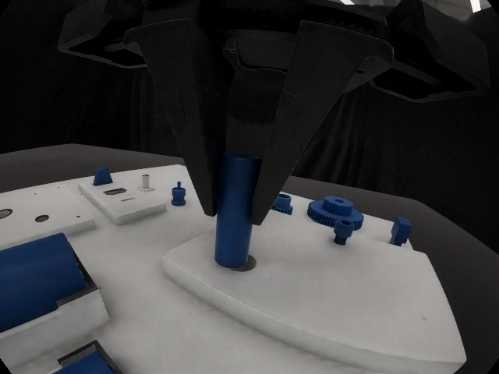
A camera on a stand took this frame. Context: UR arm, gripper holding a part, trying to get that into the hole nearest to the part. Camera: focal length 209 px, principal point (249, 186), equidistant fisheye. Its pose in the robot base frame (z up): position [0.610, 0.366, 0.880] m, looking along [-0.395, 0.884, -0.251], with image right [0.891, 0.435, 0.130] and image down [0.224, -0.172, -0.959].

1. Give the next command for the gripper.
Shift the part 0.4 cm to the right and 0.2 cm away from the viewer. Then push it straight in.
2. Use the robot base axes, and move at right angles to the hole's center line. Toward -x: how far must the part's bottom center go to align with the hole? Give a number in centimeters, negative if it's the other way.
-0.3
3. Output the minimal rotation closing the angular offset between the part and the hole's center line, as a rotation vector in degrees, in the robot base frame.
[-1, 0, 0]
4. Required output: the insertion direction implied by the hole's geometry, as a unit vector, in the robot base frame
[0.00, 0.00, -1.00]
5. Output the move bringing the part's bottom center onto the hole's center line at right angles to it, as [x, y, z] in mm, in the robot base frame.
[3.2, 3.3, 0.0]
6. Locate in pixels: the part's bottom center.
(230, 258)
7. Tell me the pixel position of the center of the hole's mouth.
(239, 261)
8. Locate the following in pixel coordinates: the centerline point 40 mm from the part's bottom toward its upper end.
(239, 178)
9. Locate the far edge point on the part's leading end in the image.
(232, 250)
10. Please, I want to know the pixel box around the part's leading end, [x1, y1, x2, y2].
[214, 249, 247, 269]
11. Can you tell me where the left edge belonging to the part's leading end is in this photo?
(214, 256)
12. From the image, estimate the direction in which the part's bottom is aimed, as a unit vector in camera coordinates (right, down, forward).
[-0.12, 0.96, 0.27]
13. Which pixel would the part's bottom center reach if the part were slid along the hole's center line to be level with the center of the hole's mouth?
(230, 261)
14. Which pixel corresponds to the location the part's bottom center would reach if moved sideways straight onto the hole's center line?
(239, 258)
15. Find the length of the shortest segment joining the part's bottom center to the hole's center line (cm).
0.5 cm
